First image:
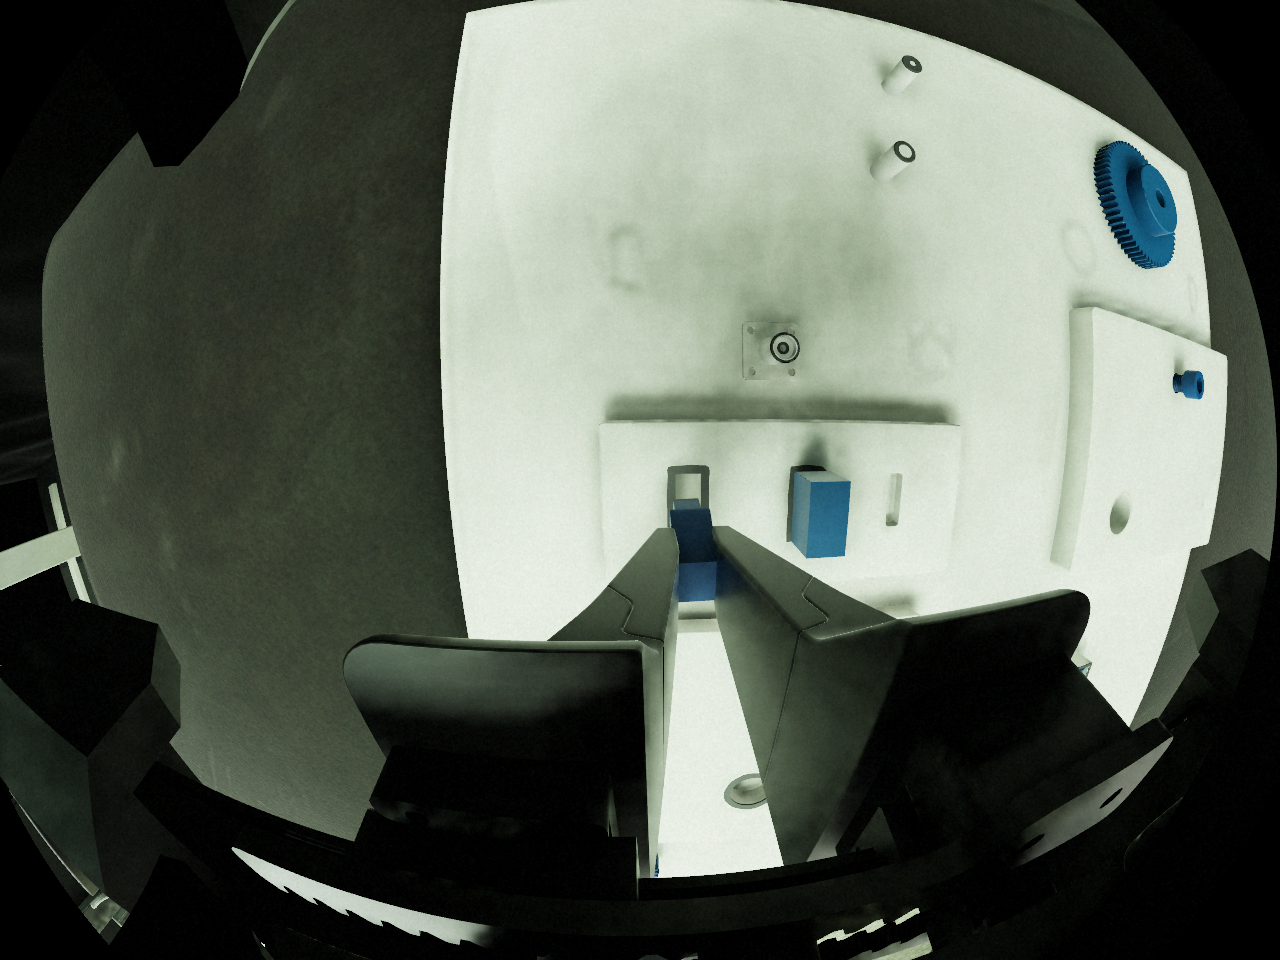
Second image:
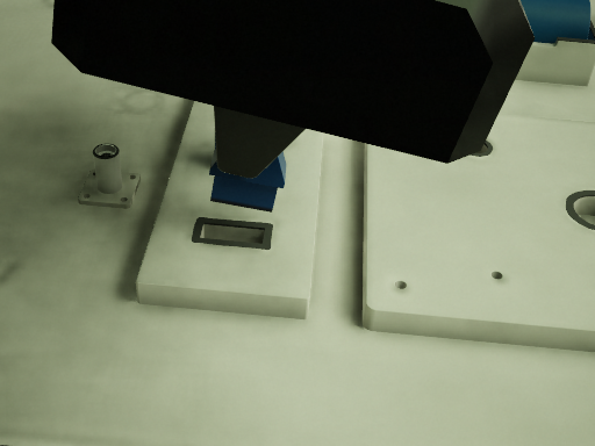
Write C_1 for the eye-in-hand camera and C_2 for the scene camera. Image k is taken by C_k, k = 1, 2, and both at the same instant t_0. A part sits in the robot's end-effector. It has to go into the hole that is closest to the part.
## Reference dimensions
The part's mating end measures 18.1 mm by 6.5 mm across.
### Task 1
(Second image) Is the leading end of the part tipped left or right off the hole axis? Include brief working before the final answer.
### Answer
Leading end at [242, 199]
10 mm back along its center line: [247, 172]
If it were straight, that would be at [242, 172]
The difference has a component of 4.9 px right
At about 3.52 px/mm, that's 4.9 / 3.52 = 1.4 mm
Its back end leans asin(1.4 / 10) = 8° that way, so its leading end points left
Answer: Left

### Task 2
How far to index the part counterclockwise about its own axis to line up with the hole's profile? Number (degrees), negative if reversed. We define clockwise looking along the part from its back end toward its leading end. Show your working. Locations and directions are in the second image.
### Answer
Across its leading end, its midline runs from [211, 194] to [272, 205]
Matched to the hole, that would run from [211, 193] to [272, 206]
So it's rolled about 2° counterclockwise
Answer: -2

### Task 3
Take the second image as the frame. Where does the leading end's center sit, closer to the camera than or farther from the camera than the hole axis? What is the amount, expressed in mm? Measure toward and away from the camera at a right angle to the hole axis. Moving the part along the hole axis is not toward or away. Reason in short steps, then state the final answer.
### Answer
The second image: leading end at [242, 199], hole at [232, 232]
The first image: leading end at [686, 531], hole at [688, 506]
Let g be the gap along the axis, d the offset away from the second image's camera, and s the offset to the right in the second image
s ≈ 2.7 mm
In the second image it looks 9.7 mm out along the axis: 0.76 g + 0.65 d = 9.7
In the first image it looks -2.5 mm across the axis (right is positive): 0.98 d - 0.19 s = -2.5
Solving: g = 14.5 mm, d = -2.0 mm
Answer: Closer, 2.0 mm
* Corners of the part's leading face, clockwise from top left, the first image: [672, 499], [698, 498], [698, 561], [674, 562]
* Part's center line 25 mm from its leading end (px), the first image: [696, 580]
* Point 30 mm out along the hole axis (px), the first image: [698, 538]
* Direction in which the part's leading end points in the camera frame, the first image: [0.00, -0.33, 0.95]
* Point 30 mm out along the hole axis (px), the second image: [233, 152]
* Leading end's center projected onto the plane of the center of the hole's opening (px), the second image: [241, 237]
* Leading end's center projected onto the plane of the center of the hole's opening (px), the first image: [682, 516]

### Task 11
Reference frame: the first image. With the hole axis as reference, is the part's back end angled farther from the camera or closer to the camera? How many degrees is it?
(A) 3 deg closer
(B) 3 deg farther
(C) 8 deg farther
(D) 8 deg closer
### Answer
C

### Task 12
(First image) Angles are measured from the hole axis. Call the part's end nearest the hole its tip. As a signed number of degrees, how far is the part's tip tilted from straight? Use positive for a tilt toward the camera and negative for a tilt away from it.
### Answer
+8°
